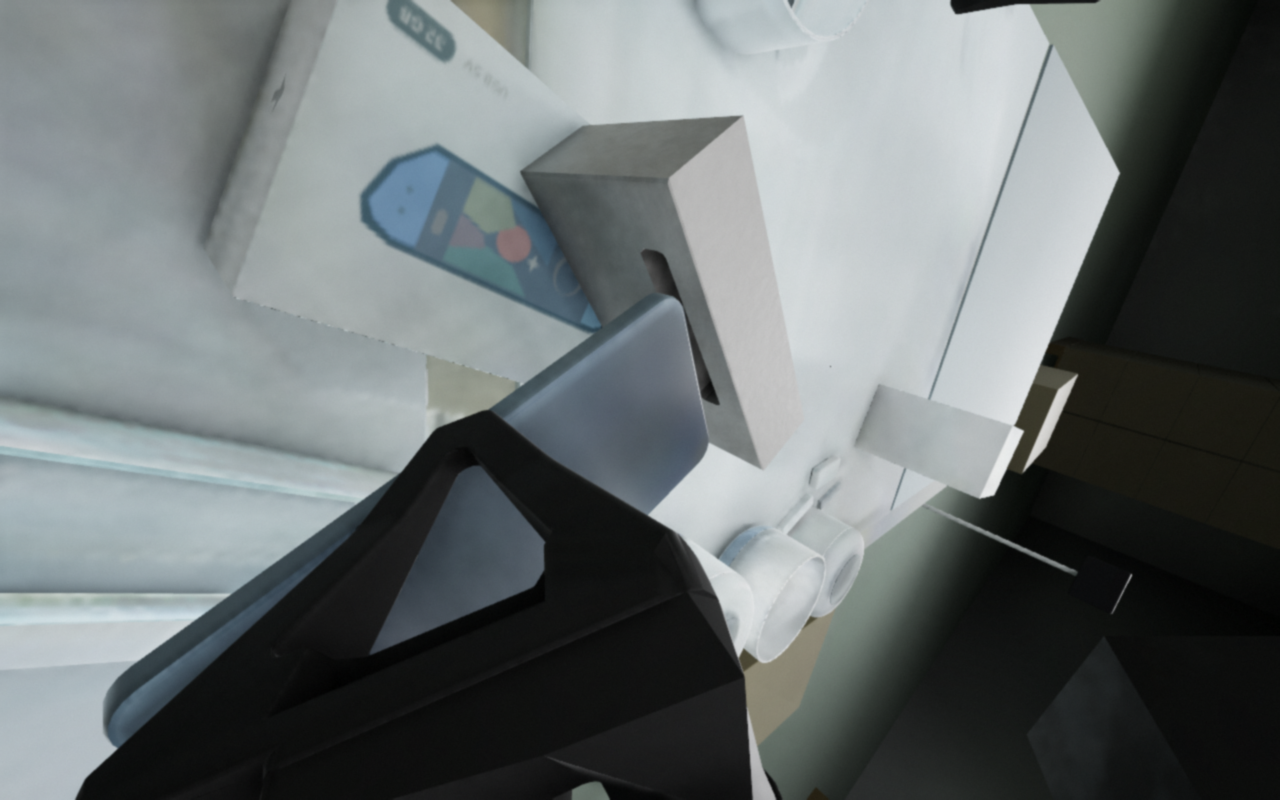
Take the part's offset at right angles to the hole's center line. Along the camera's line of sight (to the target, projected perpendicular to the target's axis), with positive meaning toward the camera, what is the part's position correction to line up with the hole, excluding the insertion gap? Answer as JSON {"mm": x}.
{"mm": -6.8}
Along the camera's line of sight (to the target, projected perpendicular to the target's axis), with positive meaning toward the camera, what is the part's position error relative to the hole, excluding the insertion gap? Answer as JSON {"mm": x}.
{"mm": 6.8}
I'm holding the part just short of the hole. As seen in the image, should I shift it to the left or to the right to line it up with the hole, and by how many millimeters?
To the left, 11.3 mm
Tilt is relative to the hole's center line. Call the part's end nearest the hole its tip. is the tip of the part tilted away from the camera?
yes
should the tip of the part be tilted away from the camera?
no
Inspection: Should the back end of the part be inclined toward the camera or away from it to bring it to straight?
The back end should be inclined 8° away from the camera.
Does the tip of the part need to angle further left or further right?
Further left
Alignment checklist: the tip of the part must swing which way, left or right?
left
